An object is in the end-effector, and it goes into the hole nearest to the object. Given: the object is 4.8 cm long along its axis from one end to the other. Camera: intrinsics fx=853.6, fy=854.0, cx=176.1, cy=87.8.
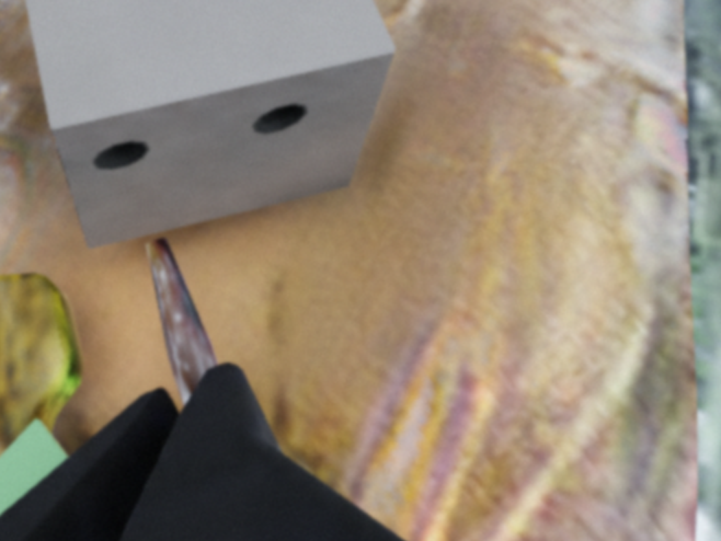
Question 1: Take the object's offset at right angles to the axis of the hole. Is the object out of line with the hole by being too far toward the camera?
Yes
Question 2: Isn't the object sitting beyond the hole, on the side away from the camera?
No
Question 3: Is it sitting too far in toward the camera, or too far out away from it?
Too far in toward the camera
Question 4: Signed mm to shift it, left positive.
2 mm
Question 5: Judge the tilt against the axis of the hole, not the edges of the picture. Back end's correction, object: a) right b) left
b
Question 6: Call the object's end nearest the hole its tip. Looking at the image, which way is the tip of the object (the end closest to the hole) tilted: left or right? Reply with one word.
left
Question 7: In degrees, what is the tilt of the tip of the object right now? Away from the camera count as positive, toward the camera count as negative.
-3°
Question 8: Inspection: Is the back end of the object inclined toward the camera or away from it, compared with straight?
The back end is inclined 3° away from the camera.
